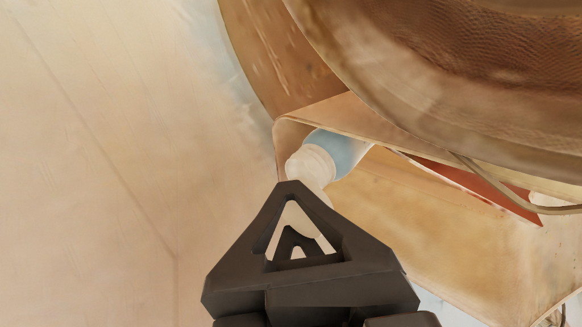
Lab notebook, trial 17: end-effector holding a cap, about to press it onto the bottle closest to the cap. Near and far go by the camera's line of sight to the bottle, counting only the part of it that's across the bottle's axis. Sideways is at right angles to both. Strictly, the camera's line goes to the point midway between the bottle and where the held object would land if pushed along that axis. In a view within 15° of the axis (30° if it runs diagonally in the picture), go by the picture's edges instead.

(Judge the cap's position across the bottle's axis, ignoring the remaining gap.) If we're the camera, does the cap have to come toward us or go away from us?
away from us

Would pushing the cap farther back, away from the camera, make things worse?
No
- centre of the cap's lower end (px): [309, 201]
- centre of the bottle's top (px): [301, 177]
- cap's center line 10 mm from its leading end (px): [300, 210]

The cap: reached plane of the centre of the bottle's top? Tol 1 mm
no
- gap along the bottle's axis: 17 mm
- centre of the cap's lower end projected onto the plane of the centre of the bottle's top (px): [323, 188]
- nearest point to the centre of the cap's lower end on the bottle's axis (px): [286, 189]
